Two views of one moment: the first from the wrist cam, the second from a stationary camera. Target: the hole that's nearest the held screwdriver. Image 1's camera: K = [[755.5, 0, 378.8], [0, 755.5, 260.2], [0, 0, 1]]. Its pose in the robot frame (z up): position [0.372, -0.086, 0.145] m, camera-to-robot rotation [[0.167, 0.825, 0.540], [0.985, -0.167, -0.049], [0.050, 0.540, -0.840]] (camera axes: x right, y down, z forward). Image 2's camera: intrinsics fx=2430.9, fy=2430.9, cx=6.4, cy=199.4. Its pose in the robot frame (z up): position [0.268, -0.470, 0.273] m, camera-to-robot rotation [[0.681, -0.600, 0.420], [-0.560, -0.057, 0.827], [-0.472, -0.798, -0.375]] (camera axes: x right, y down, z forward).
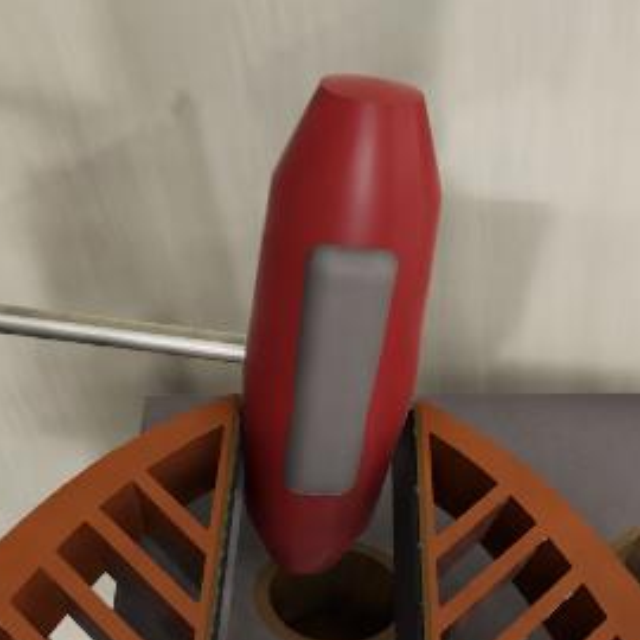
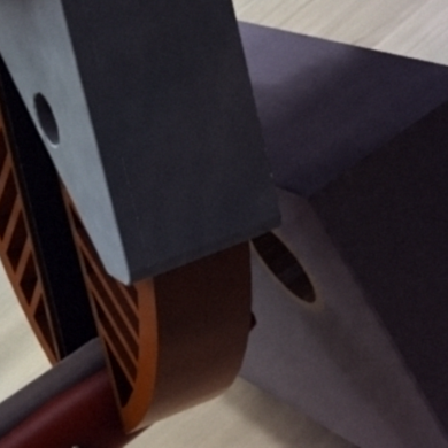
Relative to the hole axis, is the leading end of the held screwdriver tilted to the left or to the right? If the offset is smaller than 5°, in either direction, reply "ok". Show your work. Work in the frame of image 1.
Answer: Leading end at (302, 554)
50 mm back along its center line: (337, 326)
If it were straight, that would be at (330, 324)
The difference has a component of 7.1 px to the right
At about 7.31 px/mm, that's 7.1 / 7.31 = 1.0 mm
Its back end leans asin(1.0 / 50) = 1° that way, so its leading end points to the left
Answer: ok

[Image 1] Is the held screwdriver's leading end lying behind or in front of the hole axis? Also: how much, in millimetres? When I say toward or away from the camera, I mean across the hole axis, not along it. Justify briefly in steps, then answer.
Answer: Image 1: leading end at (302, 554), hole at (336, 593)
Image 2: leading end at (244, 301), hole at (280, 261)
Let g be the gap along the axis, d the offset away from image 1's camera, and s the offset to the right in image 1
s ≈ -6.9 mm
In image 1 it looks 5.0 mm out along the axis: 0.56 g + 0.83 d + 0.03 s = 5.0
In image 2 it looks 10.0 mm out along the axis: 0.97 g + 0.13 d + 0.2 s = 10.0
Solving: g = 12.0 mm, d = -1.8 mm
Answer: in front, 1.8 mm

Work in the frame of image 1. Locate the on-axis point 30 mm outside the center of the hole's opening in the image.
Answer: (354, 480)

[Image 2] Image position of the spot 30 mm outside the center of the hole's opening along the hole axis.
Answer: (155, 348)

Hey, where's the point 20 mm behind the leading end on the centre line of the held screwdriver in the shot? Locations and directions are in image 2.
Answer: (159, 360)

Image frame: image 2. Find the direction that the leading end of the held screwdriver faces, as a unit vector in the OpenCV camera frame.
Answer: [0.82, -0.55, 0.14]

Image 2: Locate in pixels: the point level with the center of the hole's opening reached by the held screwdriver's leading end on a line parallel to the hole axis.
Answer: (294, 266)

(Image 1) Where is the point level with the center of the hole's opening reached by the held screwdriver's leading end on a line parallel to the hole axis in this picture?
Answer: (297, 596)

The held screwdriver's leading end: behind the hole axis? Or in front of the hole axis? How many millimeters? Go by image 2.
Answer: in front, 6.6 mm

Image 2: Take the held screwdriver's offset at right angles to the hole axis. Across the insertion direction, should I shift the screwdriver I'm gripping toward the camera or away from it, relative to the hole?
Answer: I should shift it away from the camera.

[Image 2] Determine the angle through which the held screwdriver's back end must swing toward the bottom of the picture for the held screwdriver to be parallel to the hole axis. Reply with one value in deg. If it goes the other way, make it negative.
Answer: +1

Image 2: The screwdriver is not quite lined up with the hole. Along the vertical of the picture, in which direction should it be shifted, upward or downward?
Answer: Upward

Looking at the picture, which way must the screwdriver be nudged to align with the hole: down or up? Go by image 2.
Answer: Up
